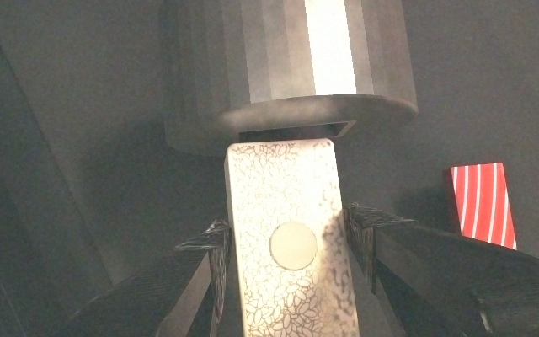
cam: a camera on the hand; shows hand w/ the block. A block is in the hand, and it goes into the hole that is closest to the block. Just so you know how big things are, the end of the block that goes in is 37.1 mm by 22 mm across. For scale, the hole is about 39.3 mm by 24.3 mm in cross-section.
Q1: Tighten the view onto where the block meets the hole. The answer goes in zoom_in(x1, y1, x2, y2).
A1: zoom_in(160, 57, 440, 337)
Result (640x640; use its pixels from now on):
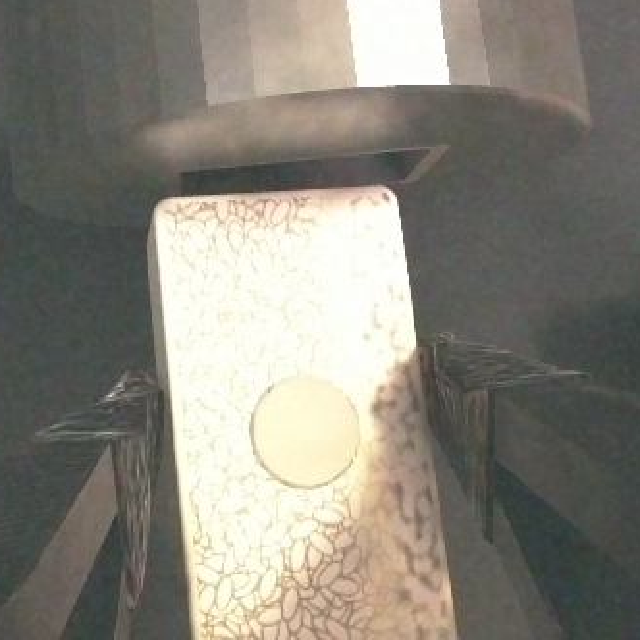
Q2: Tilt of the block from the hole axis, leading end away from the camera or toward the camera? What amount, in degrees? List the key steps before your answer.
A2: Leading end at (265,209)
50 mm back along its center line: (301,534)
If it were straight, that would be at (299,531)
The difference has a component of 4.5 px toward the camera
At about 1.05 px/mm, that's 4.5 / 1.05 = 4.3 mm
Its rear end leans asin(4.3 / 50) = 5° that way, so its leading end points away from the camera
Answer: away, 5°
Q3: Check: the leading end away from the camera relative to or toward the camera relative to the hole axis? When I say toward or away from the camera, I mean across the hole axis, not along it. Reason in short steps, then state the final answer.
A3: Leading end at (265,209), hole at (299,176)
Gap along the axis ≈ 5.7 mm
Pushed straight in, it lands at (261,174)
Its miss has a component of 7.0 px toward the camera
Scale that way ≈ 1.28 px/mm
Offset = 7.0 / 1.28 = 5.5 mm
Answer: toward
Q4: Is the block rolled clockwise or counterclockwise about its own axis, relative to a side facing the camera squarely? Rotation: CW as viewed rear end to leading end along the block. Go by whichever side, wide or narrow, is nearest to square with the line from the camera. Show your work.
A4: Across its leading end, its midline runs from (150,215) to (374,202)
Square to the camera, that would run from (151,221) to (379,196)
So it's rolled about 11° clockwise
Answer: clockwise
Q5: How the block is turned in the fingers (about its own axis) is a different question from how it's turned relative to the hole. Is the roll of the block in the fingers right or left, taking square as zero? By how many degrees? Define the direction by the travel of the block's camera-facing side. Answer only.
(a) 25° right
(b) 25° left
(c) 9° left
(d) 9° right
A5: d
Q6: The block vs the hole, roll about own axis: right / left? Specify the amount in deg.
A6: right, 7°
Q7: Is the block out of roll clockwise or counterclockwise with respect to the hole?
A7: clockwise
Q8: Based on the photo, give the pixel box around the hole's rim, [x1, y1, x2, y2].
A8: [177, 148, 433, 202]
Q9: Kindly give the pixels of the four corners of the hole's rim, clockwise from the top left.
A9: (177,172), (433,148), (403,181), (183,202)
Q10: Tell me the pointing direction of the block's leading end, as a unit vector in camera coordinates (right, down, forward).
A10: [-0.10, -0.97, 0.22]
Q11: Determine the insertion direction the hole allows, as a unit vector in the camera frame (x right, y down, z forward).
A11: [-0.10, -0.99, 0.13]
